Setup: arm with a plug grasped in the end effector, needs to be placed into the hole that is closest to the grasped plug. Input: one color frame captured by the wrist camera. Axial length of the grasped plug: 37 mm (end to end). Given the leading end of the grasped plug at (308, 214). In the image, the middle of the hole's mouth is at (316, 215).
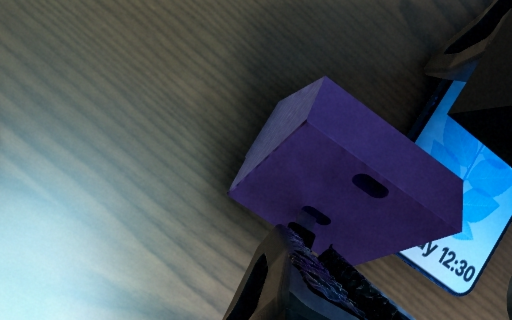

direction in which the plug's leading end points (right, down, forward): [0.40, -0.79, 0.46]
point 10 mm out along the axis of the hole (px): (309, 236)
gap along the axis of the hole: 0.06 cm
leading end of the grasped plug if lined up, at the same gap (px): (315, 216)
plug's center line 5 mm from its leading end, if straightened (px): (304, 224)
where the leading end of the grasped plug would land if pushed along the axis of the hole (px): (308, 213)
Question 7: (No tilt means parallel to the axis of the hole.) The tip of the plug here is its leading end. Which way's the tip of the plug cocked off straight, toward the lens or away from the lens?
Toward
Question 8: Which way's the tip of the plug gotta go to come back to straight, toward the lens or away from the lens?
Away
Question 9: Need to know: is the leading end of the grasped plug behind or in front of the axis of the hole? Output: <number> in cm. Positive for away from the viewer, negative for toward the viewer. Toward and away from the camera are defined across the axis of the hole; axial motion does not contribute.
0.03
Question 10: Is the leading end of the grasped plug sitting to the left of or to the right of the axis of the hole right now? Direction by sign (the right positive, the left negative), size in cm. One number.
-0.31
